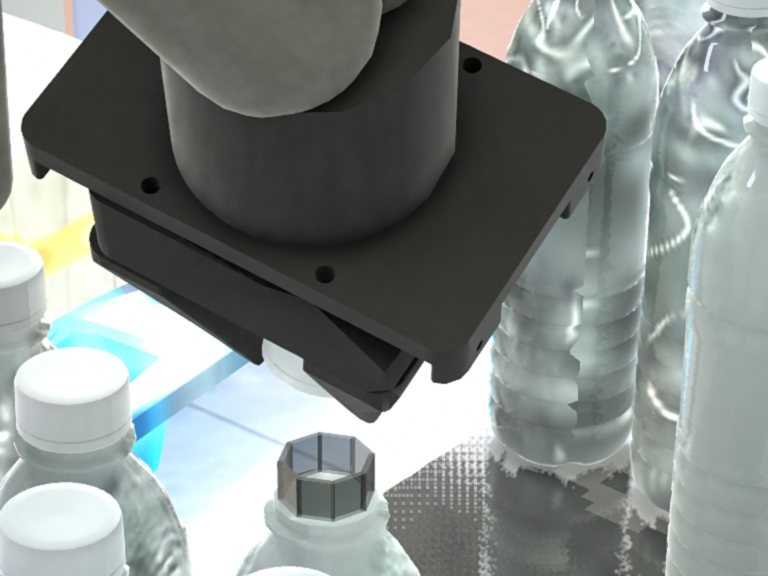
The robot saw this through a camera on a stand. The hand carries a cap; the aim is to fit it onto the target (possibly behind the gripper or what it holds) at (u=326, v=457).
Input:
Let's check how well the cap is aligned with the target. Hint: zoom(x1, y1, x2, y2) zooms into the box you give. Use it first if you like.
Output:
zoom(190, 310, 440, 560)
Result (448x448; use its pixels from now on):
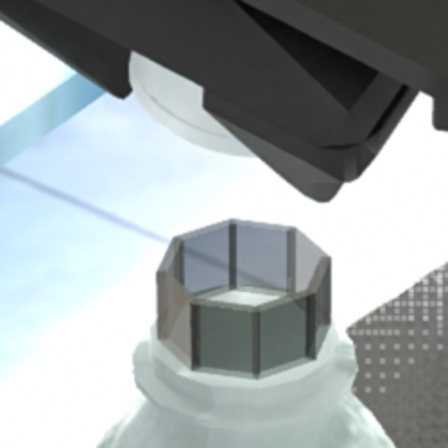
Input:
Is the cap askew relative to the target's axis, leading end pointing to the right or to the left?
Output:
Left
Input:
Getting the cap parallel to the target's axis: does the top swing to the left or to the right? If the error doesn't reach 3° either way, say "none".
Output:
Left
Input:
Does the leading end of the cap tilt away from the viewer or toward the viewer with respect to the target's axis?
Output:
Away
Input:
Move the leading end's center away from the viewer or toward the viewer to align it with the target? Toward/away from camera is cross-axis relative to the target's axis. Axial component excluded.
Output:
Away
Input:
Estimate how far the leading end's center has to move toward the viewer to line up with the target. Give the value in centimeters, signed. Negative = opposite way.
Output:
-0.14
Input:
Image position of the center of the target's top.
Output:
(244, 264)
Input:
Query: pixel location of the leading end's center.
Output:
(238, 87)
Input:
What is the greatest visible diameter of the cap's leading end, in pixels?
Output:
222
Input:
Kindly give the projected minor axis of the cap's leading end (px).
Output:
139
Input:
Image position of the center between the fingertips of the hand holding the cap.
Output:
(243, 109)
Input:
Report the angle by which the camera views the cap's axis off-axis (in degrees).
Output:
51
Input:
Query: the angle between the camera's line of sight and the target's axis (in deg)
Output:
57
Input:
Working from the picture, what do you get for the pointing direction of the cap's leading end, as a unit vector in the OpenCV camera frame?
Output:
[-0.18, 0.78, 0.60]
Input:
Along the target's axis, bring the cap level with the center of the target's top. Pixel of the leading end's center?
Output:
(238, 270)
